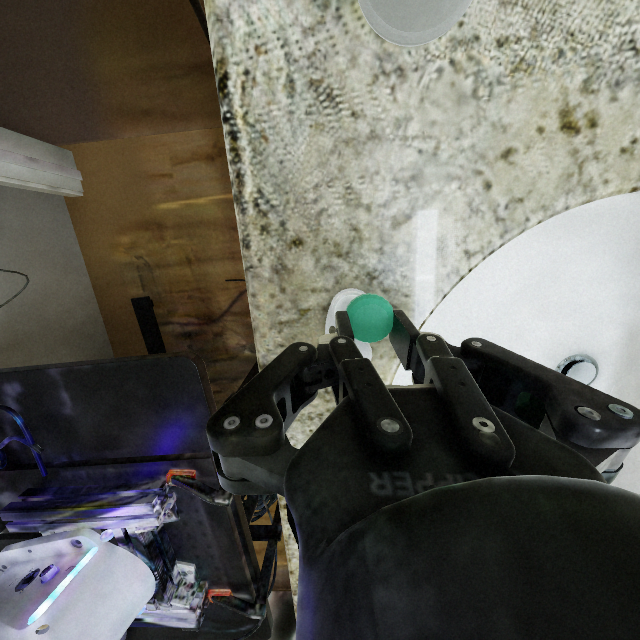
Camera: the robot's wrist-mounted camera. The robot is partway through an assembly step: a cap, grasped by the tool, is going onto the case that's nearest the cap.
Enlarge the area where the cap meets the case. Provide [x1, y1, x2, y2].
[310, 270, 420, 380]
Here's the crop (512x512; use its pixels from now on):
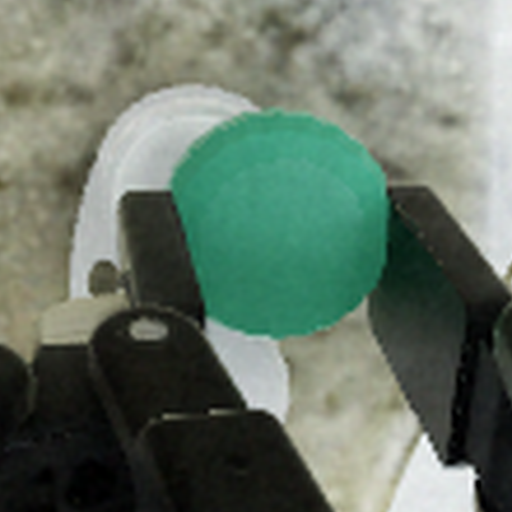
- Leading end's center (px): (271, 219)
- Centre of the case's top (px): (194, 196)
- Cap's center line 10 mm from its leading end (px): (281, 239)
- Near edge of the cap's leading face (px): (237, 113)
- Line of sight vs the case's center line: 15.2°
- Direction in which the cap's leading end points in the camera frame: [0.05, -0.27, 0.96]
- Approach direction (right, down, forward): [0.06, -0.28, 0.96]

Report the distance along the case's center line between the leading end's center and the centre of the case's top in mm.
Hard to tell from this far: probably 3 to 22 mm. A closer look would help.
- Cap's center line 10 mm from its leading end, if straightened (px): (280, 240)
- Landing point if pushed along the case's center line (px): (265, 204)

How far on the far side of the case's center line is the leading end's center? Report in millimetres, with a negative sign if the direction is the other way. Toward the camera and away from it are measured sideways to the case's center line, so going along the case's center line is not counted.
+4.5

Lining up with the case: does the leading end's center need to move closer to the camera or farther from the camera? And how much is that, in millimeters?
4.5 mm closer

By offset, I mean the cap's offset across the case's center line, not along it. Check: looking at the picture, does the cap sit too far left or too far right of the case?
Too far right

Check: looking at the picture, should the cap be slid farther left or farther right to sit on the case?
Farther left

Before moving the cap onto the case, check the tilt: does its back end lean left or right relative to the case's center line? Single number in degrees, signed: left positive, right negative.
-0.8
